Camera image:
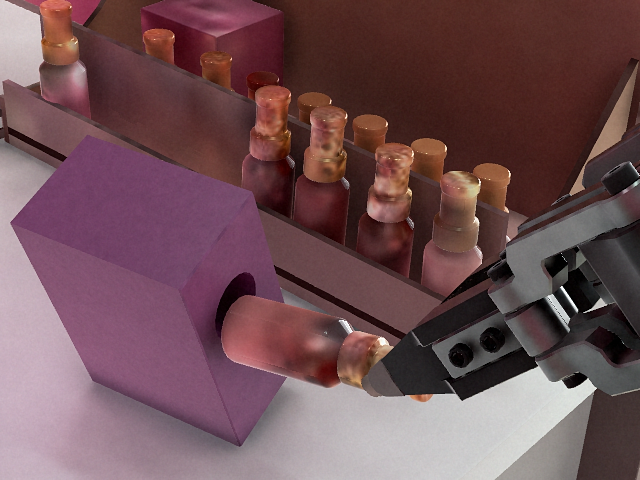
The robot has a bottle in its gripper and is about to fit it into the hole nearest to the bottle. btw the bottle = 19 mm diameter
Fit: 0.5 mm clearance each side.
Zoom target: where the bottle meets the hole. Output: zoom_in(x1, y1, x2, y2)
zoom_in(170, 200, 420, 450)
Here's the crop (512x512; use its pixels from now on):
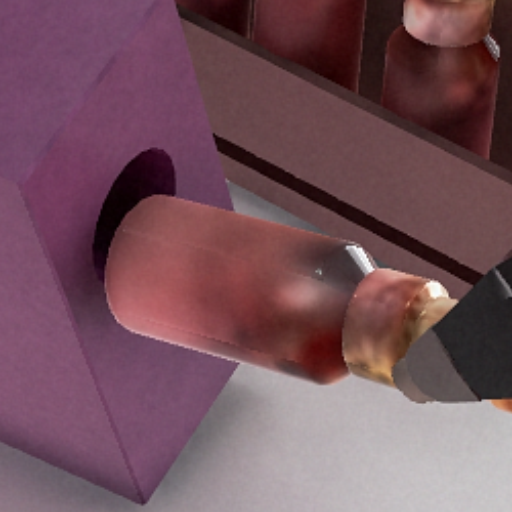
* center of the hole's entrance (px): (135,218)
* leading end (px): (138,260)
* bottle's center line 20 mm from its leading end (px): (265,293)
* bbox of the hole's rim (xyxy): [92, 148, 175, 287]
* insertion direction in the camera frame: [-0.86, -0.30, 0.42]
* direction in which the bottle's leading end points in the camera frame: [-0.86, -0.18, 0.48]
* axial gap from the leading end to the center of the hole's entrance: 3.6 mm
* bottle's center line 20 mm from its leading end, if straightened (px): (265,310)
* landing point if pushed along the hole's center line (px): (116,251)

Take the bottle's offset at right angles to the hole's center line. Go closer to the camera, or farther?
Farther.

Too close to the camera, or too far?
Too close.

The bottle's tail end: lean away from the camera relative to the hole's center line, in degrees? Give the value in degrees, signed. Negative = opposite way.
-5

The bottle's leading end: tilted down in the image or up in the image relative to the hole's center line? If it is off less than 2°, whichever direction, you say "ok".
down

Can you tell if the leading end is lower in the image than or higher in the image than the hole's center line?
lower
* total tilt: 8°
